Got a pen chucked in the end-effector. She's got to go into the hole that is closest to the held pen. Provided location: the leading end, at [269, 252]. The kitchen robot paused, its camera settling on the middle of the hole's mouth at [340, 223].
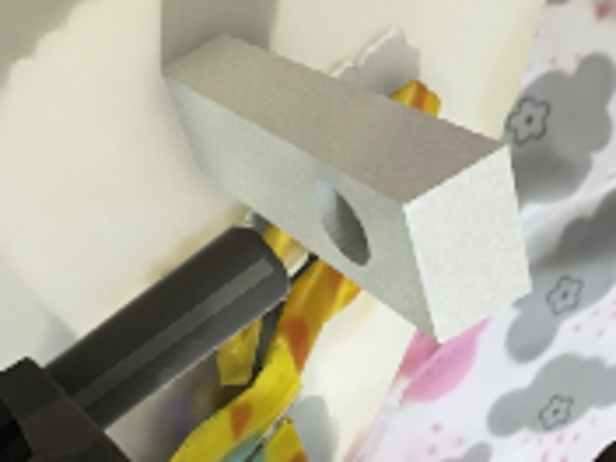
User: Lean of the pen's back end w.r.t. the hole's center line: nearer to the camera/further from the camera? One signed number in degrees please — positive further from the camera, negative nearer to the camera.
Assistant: 8
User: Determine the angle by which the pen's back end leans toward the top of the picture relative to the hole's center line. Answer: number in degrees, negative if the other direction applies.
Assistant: -6
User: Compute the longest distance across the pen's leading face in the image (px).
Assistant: 79 px
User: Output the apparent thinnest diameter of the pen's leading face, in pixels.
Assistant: 10 px
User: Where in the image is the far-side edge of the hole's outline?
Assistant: [325, 231]
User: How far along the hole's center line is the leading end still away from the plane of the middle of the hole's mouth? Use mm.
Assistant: 16.3 mm
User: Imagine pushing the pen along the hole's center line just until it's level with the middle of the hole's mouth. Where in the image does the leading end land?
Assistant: [336, 213]
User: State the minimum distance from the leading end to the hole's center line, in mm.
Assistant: 2.4 mm
